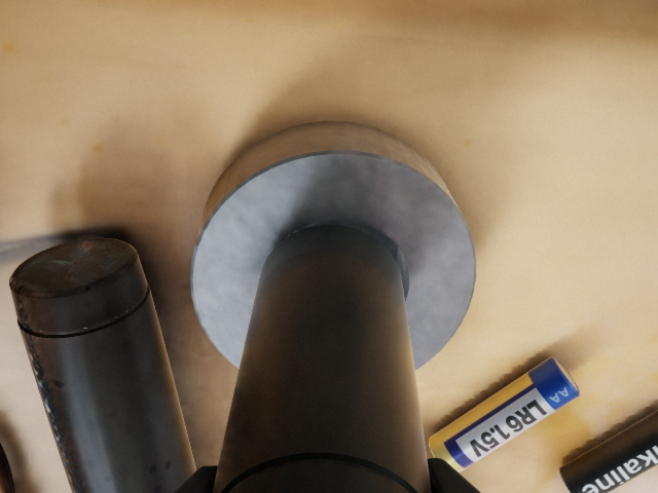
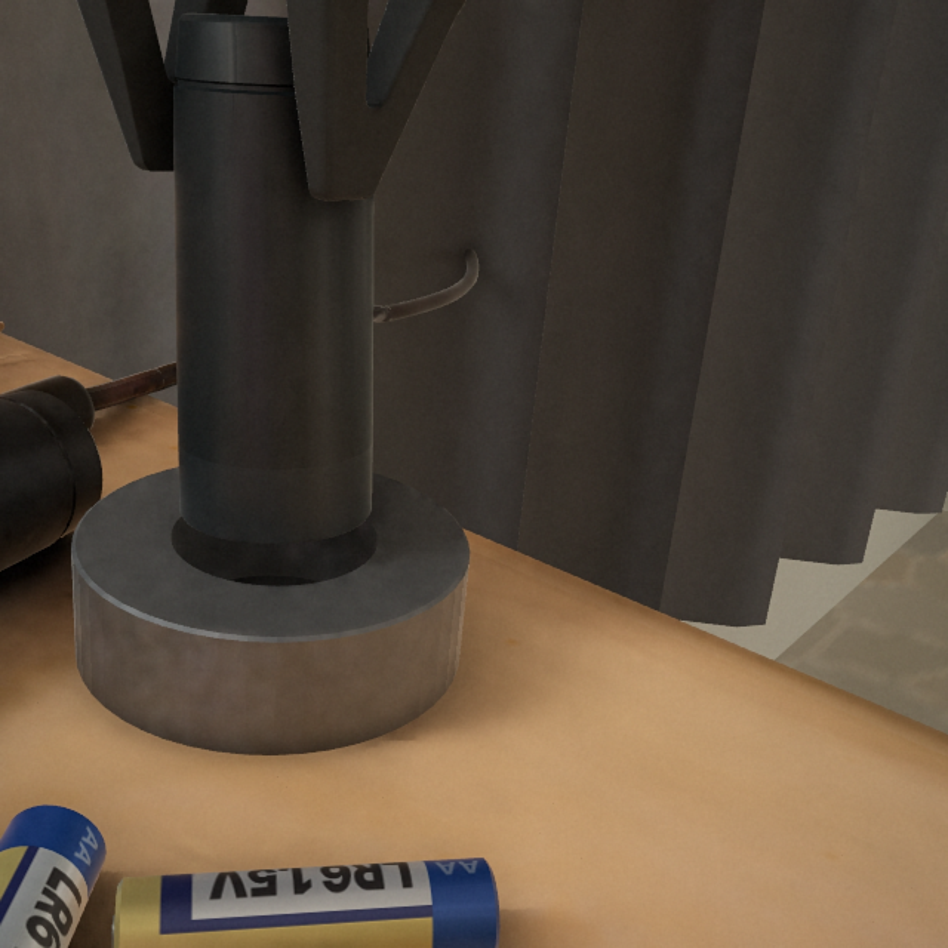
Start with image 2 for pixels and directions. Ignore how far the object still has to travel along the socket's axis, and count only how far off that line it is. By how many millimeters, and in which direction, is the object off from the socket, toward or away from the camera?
2.4 mm away from the camera
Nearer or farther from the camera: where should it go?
nearer
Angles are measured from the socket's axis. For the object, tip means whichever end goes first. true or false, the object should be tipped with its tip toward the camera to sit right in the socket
false
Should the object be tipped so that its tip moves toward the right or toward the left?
Its tip should move toward the left.
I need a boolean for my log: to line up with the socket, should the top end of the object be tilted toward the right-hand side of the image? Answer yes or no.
yes
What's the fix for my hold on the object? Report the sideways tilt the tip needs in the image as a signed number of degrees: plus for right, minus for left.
-2°
